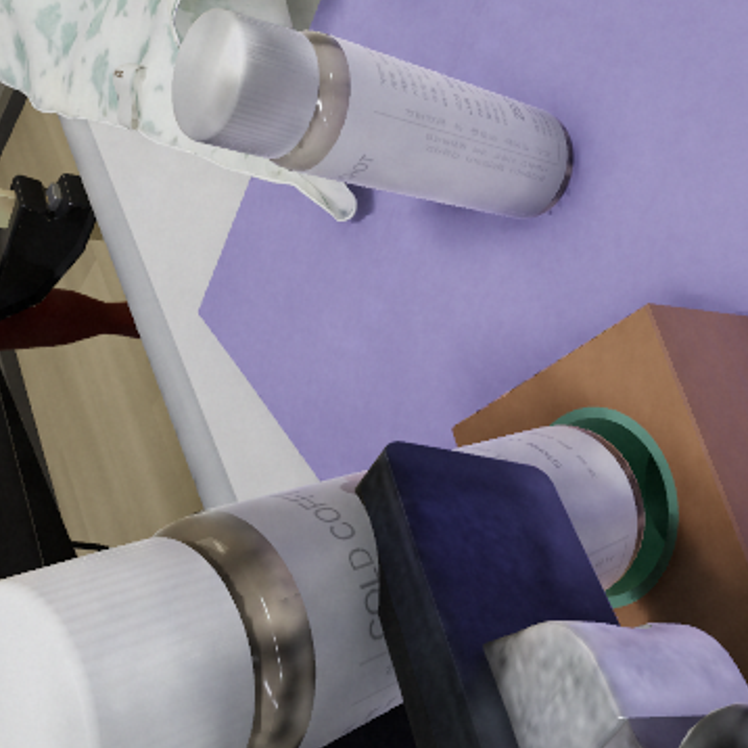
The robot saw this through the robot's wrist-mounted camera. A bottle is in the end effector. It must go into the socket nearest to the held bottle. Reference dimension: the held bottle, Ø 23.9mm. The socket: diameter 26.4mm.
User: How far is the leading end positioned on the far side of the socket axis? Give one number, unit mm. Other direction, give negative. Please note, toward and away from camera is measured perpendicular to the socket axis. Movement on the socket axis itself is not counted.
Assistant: -3.3
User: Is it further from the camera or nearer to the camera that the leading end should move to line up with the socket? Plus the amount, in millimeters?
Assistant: 3.3 mm further
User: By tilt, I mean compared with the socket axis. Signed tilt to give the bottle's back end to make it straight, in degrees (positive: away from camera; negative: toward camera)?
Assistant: +5°
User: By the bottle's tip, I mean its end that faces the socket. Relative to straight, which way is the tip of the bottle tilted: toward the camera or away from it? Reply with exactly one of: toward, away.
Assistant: away
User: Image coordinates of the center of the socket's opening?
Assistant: (594, 506)
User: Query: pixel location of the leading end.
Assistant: (576, 506)
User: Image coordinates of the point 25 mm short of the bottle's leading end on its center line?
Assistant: (464, 549)
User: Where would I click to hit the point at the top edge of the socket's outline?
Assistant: (582, 418)
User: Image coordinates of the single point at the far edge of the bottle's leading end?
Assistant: (512, 516)
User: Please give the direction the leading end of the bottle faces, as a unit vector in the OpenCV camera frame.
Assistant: [0.54, -0.02, 0.84]
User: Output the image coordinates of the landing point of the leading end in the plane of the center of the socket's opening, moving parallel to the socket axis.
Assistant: (611, 501)
